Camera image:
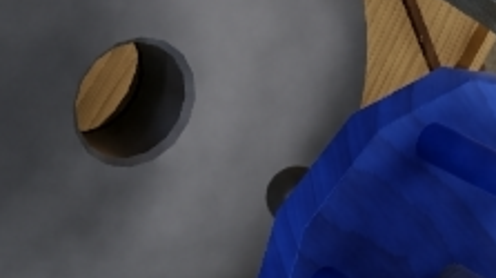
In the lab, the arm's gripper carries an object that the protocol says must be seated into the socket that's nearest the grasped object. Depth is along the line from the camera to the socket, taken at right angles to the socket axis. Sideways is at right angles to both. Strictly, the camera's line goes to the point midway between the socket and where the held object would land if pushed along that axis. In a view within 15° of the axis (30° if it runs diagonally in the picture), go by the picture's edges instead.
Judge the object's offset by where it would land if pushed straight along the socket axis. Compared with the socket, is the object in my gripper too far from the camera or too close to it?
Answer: It's too far from the camera.

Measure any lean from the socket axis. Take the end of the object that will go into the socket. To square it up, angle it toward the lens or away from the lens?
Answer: Away from the lens

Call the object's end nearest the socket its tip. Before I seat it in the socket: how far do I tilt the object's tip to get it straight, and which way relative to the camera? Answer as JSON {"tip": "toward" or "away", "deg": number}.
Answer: {"tip": "away", "deg": 3.1}

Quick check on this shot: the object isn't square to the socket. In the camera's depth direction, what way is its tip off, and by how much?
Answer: Toward the camera, 3.1°
